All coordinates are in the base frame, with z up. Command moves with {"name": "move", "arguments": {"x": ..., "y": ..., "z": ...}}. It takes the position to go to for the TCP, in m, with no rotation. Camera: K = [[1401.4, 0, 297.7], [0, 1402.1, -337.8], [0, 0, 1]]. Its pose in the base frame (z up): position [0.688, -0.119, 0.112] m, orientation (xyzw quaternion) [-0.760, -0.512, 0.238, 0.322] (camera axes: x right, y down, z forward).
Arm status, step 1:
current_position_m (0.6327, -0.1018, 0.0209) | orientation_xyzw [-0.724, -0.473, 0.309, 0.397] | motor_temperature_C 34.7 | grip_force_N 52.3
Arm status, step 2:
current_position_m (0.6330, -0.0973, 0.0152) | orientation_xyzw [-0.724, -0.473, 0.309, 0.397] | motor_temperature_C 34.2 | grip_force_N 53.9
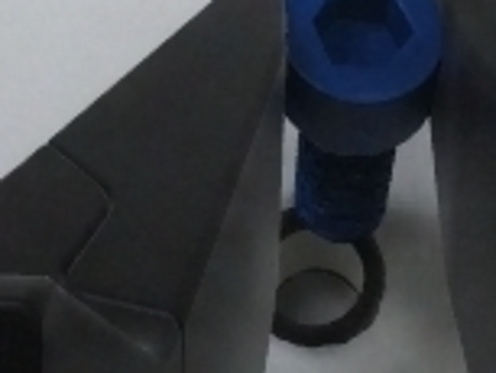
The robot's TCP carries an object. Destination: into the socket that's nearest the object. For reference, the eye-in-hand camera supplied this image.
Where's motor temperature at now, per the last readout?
34.2 C

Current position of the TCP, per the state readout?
(0.6330, -0.0973, 0.0152)

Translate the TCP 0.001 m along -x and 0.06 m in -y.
{"name": "move", "arguments": {"x": 0.6320, "y": -0.1573, "z": 0.0152}}

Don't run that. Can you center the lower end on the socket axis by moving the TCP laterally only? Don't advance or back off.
{"name": "move", "arguments": {"x": 0.6359, "y": -0.1010, "z": 0.0152}}

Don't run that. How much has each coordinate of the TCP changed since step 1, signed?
(0.0003, 0.0045, -0.0057)
